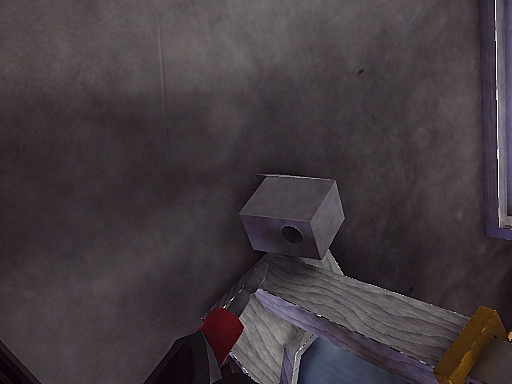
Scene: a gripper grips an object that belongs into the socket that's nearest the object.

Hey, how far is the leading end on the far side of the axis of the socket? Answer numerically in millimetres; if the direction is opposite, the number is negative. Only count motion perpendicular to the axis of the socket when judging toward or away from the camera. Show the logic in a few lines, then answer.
Leading end at (265, 264), socket at (291, 234)
Gap along the axis ≈ 15.0 mm
Pushed straight in, it lands at (280, 240)
Its miss has a component of 10.8 px to the far side
Scale that way ≈ 1.39 px/mm
Offset = 10.8 / 1.39 = 7.8 mm
=> 7.8
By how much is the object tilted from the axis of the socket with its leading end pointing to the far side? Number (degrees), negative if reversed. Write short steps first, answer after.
If it were straight, the object would be seen about 56° from end-on
It's seen about 54° from end-on
Its tail end leans 56 - 54 = 2° to the near side, so its leading end points to the far side
=> 2
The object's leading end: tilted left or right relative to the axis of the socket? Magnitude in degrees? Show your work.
Leading end at (265, 264)
30 mm back along its center line: (230, 316)
If it were straight, that would be at (231, 318)
The difference has a component of 1.5 px left
At about 2.58 px/mm, that's 1.5 / 2.58 = 0.6 mm
Its tail end leans asin(0.6 / 30) = 1° that way, so its leading end points right
=> 1° right
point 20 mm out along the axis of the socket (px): (271, 267)
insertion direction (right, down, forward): [0.46, -0.61, 0.64]
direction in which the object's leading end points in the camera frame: [0.47, -0.58, 0.67]
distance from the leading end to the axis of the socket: 8.3 mm
